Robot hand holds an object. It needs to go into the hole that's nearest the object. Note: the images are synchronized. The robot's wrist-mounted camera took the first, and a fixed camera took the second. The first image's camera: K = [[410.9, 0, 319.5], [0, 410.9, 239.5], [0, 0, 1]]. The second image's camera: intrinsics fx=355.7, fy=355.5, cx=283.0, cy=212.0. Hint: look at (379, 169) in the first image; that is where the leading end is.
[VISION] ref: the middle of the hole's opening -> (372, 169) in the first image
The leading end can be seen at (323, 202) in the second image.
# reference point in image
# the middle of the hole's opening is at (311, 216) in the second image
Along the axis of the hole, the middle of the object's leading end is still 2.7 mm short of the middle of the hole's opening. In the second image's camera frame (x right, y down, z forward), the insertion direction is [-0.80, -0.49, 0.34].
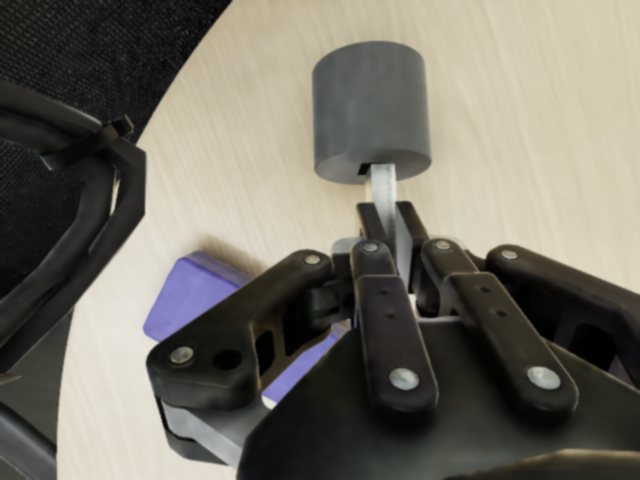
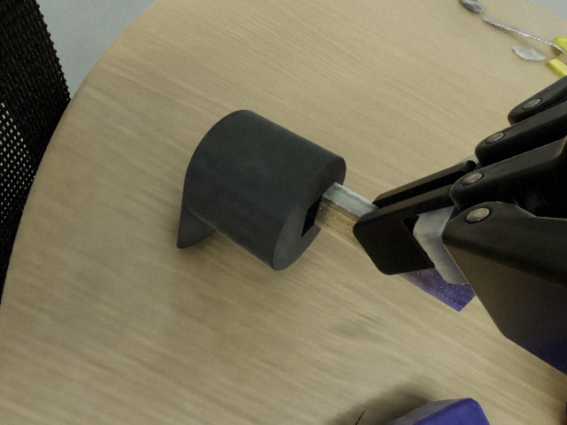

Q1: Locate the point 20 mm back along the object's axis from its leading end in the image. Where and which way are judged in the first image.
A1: (381, 214)

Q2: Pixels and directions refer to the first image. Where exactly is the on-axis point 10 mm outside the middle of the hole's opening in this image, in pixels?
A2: (373, 190)

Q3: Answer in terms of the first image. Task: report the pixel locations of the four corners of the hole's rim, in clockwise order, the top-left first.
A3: (361, 163), (388, 162), (381, 174), (357, 175)

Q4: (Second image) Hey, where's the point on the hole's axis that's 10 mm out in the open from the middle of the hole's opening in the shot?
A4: (333, 229)

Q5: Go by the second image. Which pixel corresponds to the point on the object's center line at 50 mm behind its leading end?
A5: (448, 274)

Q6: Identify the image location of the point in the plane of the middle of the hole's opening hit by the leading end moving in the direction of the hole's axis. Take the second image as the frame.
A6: (317, 199)

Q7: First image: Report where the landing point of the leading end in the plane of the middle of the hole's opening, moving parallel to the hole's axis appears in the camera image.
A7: (378, 162)

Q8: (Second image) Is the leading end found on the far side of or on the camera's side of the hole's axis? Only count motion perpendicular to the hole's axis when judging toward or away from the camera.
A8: camera's side

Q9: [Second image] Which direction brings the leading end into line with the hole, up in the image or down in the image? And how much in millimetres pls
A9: down, 6.9 mm

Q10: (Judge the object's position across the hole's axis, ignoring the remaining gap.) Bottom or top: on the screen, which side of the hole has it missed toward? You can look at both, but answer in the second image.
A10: top
